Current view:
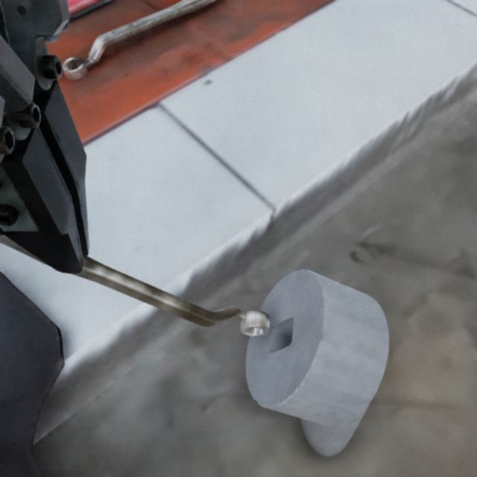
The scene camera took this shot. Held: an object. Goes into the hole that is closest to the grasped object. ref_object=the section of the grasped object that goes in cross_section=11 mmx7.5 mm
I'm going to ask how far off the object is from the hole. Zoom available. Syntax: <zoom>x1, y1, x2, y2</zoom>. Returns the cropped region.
<zoom>170, 240, 330, 400</zoom>
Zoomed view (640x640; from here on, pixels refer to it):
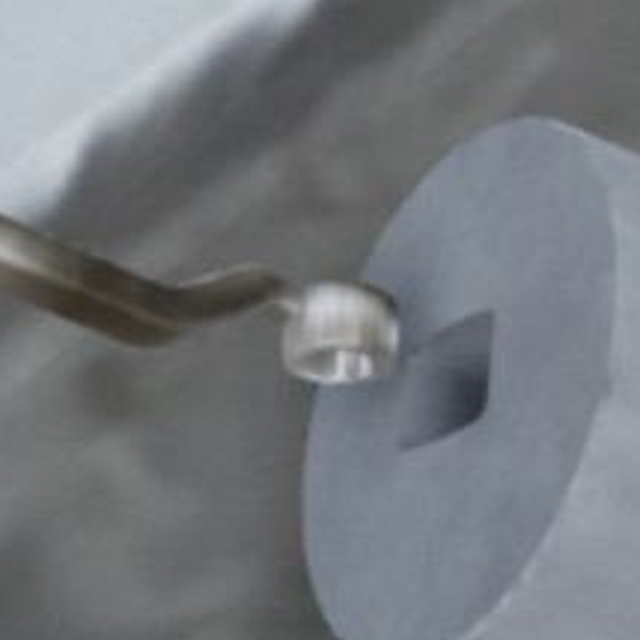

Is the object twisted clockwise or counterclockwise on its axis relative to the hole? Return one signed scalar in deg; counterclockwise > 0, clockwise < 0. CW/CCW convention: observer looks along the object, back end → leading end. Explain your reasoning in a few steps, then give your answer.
Across its leading end, its midline runs from (384, 382) to (391, 318)
Matched to the hole, that would run from (383, 383) to (391, 317)
So it's rolled about 2° counterclockwise
Answer: +2

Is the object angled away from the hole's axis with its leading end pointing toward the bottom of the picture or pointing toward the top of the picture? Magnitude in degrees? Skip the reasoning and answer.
down, 2°

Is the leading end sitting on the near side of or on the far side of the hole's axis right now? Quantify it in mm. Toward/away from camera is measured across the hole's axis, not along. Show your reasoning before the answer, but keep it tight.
Leading end at (387, 350), hole at (445, 381)
Gap along the axis ≈ 2.5 mm
Pushed straight in, it lands at (409, 358)
Its miss has a component of 41.7 px to the far side
Scale that way ≈ 4.98 px/mm
Offset = 41.7 / 4.98 = 8.4 mm
Answer: far side, 8.4 mm

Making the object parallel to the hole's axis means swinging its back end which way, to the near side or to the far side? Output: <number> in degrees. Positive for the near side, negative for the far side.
-4

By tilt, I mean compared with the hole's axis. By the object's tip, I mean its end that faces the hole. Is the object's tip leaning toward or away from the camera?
It's leaning away from the camera.
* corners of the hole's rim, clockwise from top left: (408, 345), (496, 301), (485, 419), (395, 458)
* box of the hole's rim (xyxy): [395, 301, 496, 458]
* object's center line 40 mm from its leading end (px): (31, 200)
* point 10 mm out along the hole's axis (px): (354, 348)
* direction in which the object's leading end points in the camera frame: [0.82, 0.41, 0.41]
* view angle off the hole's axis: 61°
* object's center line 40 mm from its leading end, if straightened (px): (14, 215)
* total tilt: 5°
